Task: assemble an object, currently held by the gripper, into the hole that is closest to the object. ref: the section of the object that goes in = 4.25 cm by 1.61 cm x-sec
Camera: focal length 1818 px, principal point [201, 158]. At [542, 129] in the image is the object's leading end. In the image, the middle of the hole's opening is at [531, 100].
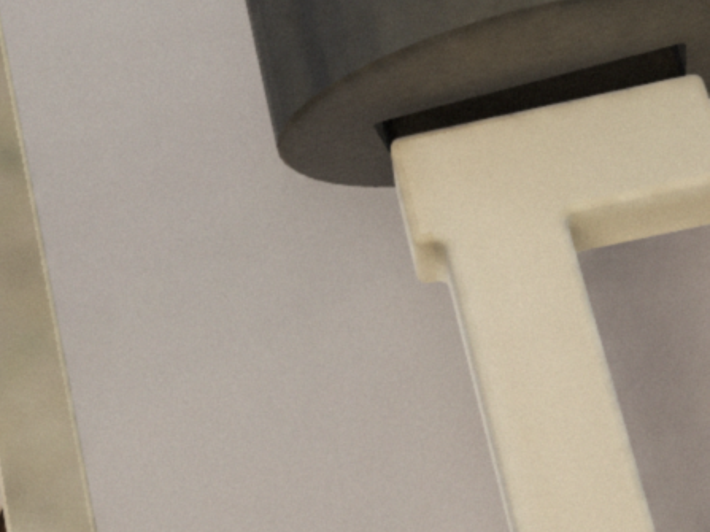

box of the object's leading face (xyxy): [387, 68, 701, 185]
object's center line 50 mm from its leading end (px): [641, 477]
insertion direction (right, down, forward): [-0.19, -0.94, 0.30]
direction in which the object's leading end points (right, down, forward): [-0.16, -0.88, 0.44]
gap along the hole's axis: 5 mm
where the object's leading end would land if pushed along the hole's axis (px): [534, 95]
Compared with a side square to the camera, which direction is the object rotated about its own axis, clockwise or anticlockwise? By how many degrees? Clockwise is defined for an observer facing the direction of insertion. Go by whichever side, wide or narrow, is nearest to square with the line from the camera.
clockwise, 8°
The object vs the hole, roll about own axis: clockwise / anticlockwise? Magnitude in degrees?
clockwise, 7°
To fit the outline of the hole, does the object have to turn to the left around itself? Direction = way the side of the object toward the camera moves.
yes
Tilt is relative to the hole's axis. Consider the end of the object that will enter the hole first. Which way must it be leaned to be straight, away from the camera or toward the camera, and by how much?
Toward the camera, 9°
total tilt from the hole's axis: 9°
